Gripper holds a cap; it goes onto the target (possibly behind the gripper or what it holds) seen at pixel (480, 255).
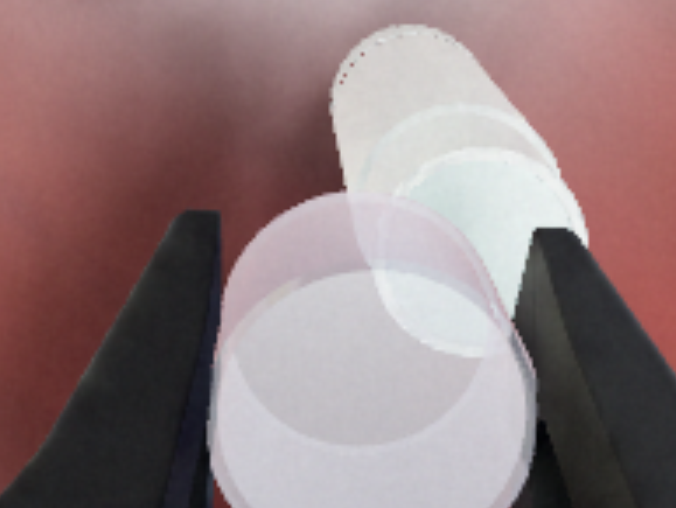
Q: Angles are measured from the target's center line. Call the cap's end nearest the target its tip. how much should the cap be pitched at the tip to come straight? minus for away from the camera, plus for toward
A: +2°
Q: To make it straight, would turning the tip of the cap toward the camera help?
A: Yes
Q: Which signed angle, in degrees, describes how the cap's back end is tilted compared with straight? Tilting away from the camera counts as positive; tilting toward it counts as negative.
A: -2°
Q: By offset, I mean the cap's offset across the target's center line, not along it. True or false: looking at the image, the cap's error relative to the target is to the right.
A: False
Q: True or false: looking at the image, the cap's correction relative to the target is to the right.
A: True
